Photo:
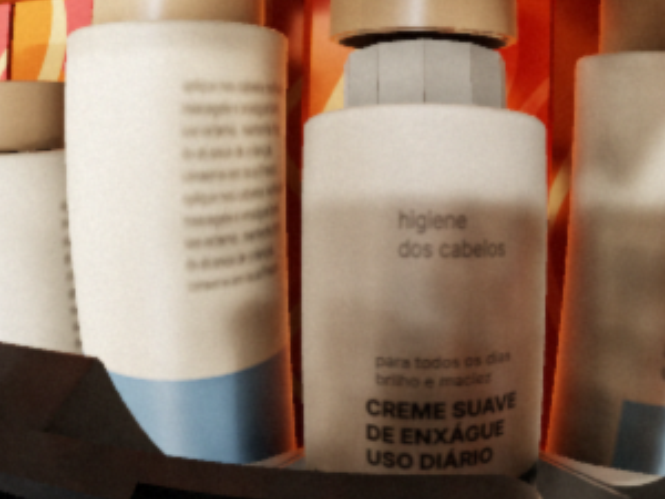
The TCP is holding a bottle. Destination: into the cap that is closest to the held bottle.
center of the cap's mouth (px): (422, 43)
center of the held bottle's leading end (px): (424, 62)
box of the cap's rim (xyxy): [339, 31, 507, 52]
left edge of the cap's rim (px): (338, 43)
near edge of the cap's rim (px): (422, 31)
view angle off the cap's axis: 83 degrees
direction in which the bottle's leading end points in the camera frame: [0.01, -1.00, 0.07]
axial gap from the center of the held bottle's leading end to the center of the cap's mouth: 5 mm
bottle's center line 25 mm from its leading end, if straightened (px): (423, 164)
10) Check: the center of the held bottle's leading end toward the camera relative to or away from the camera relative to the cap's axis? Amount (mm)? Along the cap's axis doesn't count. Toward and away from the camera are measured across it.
Hard to tell from this view: somewhere between 13 mm toward and 6 mm away. I'd look again from closer, or from another side.
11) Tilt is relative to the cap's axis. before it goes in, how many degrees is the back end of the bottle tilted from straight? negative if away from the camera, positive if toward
+10°
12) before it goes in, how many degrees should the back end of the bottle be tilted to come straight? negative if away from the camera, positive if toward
-10°
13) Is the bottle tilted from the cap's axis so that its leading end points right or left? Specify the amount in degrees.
0 degrees
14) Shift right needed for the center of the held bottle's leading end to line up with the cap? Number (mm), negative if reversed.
-1
